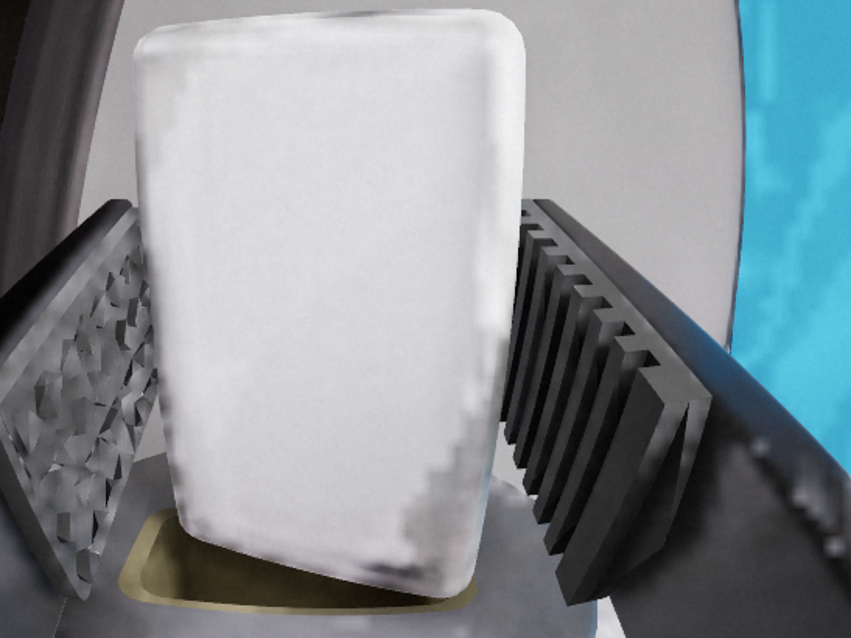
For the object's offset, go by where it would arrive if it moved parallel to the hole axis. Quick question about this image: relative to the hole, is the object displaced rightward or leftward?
It's displaced rightward.

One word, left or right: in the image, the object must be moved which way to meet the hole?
left

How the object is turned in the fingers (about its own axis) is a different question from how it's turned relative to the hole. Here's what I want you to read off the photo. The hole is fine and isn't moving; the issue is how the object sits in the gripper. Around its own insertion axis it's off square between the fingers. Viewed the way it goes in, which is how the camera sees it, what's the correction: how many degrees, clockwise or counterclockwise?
19.0 degrees counterclockwise

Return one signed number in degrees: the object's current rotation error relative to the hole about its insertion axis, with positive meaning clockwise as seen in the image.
18.0

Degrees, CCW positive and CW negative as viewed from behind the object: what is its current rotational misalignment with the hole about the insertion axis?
-18.0°

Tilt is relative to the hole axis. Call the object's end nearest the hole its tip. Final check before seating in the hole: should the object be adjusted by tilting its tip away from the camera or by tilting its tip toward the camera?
It should be adjusted by tilting its tip 6.3° toward the camera.
